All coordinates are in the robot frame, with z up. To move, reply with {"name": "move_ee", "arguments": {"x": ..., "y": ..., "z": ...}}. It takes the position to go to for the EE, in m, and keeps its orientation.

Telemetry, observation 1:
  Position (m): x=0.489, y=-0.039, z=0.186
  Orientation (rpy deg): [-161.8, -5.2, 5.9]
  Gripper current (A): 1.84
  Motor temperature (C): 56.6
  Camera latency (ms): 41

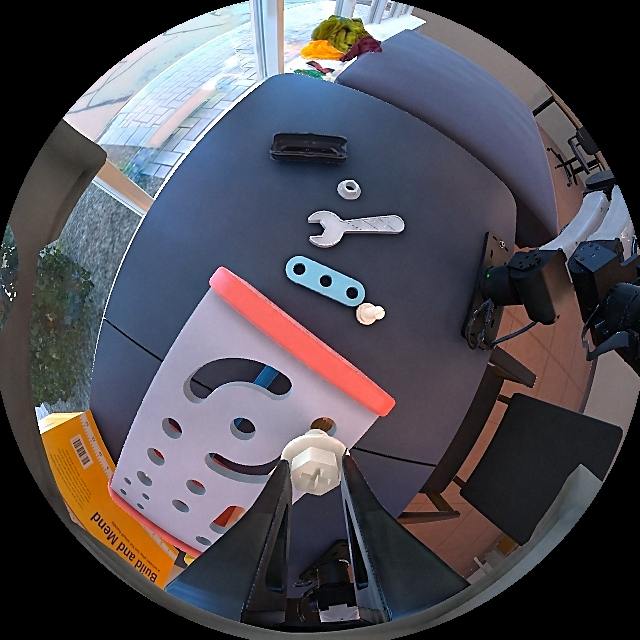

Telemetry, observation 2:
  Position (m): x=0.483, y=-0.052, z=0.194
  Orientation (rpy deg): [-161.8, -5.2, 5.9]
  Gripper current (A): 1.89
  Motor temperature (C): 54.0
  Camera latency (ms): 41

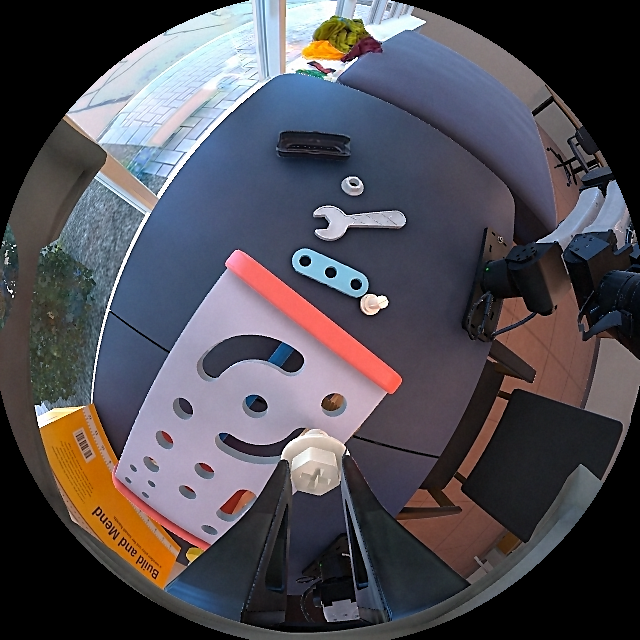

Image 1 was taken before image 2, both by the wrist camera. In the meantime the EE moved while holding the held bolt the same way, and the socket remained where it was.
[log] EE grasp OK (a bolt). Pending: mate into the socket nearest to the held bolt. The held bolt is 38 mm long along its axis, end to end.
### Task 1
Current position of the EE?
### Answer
x=0.483, y=-0.052, z=0.194
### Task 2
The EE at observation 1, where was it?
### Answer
x=0.489, y=-0.039, z=0.186
